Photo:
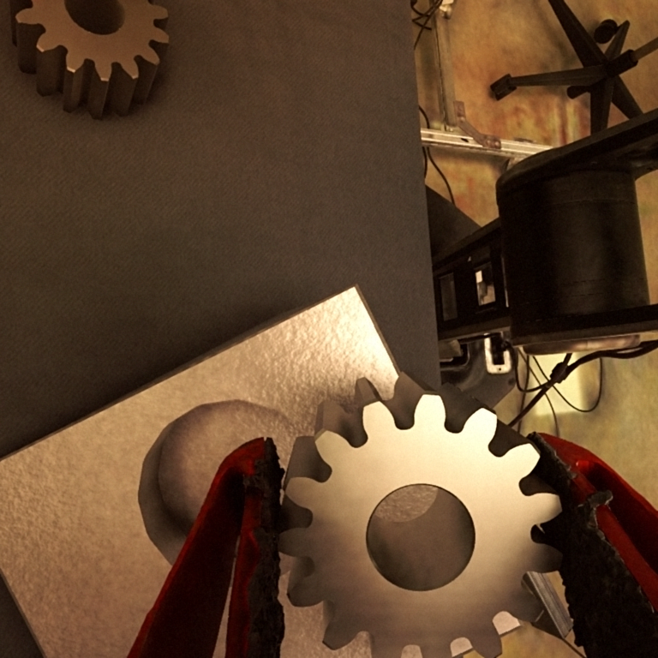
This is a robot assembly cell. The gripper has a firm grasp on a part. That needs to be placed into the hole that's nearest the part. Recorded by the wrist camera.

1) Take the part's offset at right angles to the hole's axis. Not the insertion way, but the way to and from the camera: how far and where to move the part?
17 mm farther from the camera

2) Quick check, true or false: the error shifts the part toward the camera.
True

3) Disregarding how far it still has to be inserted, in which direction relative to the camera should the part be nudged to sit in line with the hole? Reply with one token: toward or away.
away

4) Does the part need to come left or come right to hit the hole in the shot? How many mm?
Left, 34 mm

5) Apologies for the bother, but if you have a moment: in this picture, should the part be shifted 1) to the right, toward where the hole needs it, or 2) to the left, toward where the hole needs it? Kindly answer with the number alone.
2

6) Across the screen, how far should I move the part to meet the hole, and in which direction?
34 mm to the left
